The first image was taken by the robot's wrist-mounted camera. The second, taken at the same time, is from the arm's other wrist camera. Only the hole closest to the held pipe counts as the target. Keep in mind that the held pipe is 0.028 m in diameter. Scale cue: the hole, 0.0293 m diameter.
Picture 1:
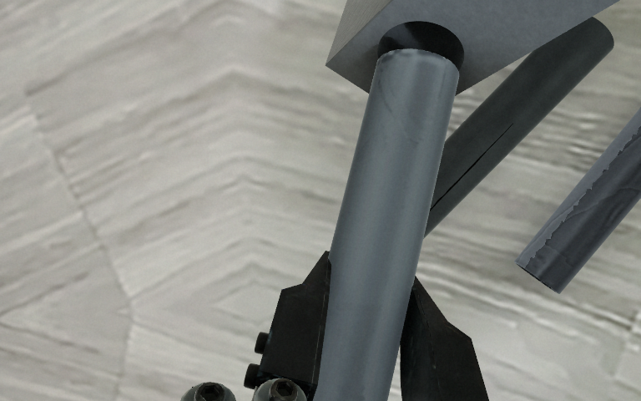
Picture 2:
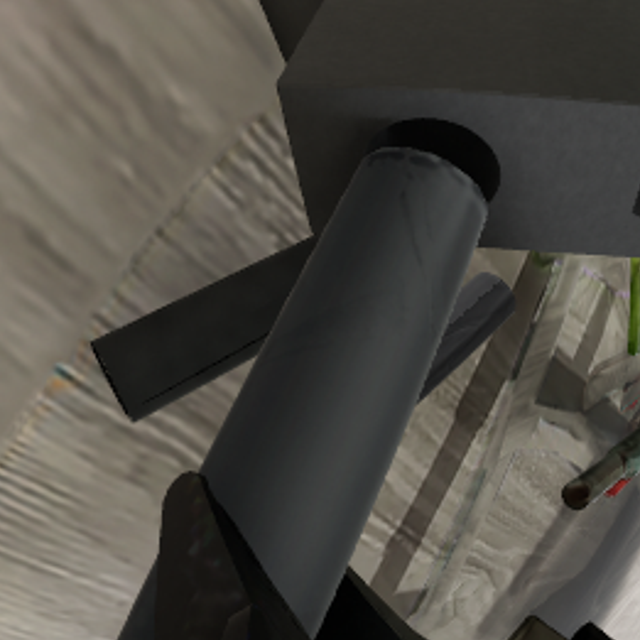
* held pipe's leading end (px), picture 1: x=417, y=70
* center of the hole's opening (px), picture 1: x=419, y=56
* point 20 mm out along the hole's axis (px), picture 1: x=409, y=102
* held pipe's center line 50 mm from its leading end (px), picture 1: x=384, y=211
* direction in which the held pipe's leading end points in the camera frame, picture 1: [0.25, -0.96, 0.14]
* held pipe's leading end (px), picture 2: x=422, y=193
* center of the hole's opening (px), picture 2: x=430, y=173
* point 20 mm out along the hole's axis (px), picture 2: x=418, y=247
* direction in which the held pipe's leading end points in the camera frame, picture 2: [0.37, -0.77, 0.53]
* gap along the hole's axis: 4.8 mm
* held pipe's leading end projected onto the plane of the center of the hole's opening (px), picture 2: x=424, y=177
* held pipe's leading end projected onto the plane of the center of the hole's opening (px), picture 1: x=419, y=59

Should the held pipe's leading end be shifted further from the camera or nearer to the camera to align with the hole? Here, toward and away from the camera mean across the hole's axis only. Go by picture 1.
nearer

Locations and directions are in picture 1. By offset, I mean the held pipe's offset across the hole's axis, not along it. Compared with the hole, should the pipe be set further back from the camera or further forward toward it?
Further forward

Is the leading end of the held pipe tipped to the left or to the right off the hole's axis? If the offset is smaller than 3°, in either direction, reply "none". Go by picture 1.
none

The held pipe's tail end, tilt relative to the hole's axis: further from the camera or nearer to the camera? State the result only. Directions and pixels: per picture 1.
further

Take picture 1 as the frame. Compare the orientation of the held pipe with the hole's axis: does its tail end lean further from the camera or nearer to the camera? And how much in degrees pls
further, 16°

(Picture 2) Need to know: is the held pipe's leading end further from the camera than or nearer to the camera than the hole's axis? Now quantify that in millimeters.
further, 1.3 mm

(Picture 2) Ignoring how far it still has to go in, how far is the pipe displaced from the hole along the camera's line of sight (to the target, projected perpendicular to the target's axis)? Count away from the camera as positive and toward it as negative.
+1.3 mm
